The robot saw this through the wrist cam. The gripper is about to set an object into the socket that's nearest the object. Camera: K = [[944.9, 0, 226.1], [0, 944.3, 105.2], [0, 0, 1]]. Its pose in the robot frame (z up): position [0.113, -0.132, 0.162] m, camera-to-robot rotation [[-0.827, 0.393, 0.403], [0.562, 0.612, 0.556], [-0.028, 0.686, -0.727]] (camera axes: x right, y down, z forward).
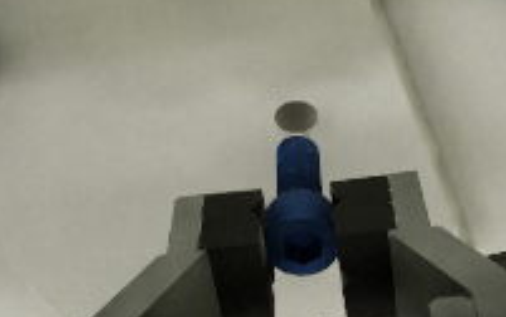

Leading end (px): (297, 151)

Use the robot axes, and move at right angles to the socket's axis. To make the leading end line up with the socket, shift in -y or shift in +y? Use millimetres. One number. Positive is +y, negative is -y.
6.1
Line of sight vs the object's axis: 34 degrees

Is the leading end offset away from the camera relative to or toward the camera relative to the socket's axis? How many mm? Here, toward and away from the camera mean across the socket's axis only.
Toward, 7.0 mm
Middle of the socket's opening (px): (296, 117)

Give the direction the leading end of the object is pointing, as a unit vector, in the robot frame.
[0.11, 0.17, -0.98]

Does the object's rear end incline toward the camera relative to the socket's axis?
Yes

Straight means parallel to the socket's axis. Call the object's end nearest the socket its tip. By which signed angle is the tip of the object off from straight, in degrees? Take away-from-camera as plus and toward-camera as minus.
+12°
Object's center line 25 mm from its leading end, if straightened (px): (301, 257)
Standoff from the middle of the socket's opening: 16.5 mm

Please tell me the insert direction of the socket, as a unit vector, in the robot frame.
[0.00, 0.00, -1.00]

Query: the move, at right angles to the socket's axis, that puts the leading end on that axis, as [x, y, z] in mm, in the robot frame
[3.5, 6.1, 0.0]

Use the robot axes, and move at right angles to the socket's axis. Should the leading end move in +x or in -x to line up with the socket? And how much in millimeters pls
+x, 3.5 mm
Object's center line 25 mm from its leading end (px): (301, 236)
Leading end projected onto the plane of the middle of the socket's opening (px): (295, 92)
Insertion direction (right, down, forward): [0.03, -0.69, 0.73]
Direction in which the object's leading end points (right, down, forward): [0.04, -0.52, 0.85]
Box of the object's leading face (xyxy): [276, 134, 318, 169]
